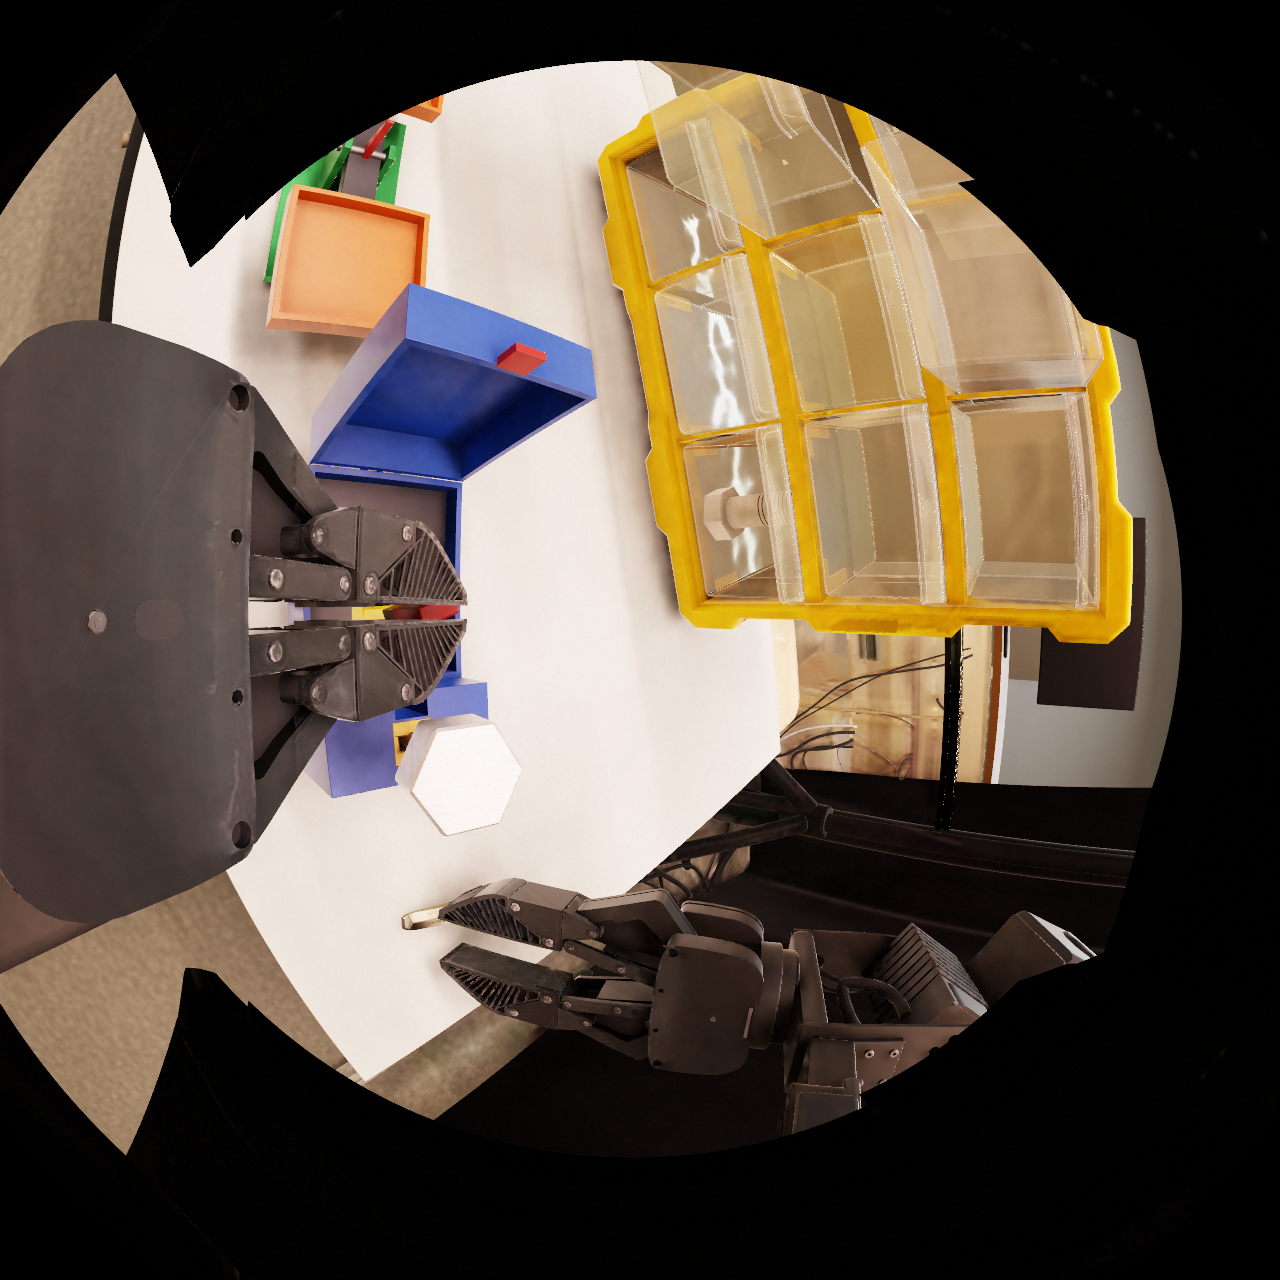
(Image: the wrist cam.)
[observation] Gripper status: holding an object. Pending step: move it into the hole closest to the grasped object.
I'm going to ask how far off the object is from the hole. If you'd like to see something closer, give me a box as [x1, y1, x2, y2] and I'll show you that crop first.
[340, 540, 470, 670]
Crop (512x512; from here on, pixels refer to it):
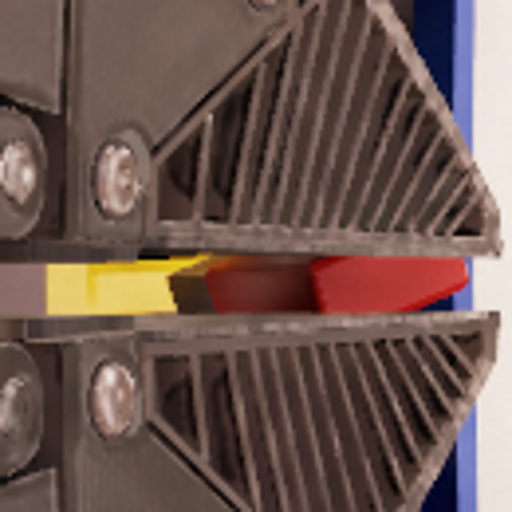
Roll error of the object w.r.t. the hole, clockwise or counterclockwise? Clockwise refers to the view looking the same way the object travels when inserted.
Counterclockwise
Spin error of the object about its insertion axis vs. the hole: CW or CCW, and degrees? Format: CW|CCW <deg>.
CCW 20
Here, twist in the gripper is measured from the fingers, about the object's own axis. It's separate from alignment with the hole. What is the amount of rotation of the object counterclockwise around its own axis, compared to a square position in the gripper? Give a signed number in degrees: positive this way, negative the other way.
+20
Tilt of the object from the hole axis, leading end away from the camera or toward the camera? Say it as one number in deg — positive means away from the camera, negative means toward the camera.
+1
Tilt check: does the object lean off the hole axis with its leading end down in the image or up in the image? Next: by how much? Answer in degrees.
0°
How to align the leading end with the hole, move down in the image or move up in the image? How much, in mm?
Up, 5 mm
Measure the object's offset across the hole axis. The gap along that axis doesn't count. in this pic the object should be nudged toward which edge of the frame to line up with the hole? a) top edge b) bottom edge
a
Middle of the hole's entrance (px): (150, 233)
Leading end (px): (216, 276)
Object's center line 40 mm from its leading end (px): (383, 277)
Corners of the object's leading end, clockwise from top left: (163, 275), (255, 237), (267, 276), (177, 315)
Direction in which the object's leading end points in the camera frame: [-0.75, -0.05, 0.66]
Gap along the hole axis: 19 mm
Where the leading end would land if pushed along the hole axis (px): (150, 276)
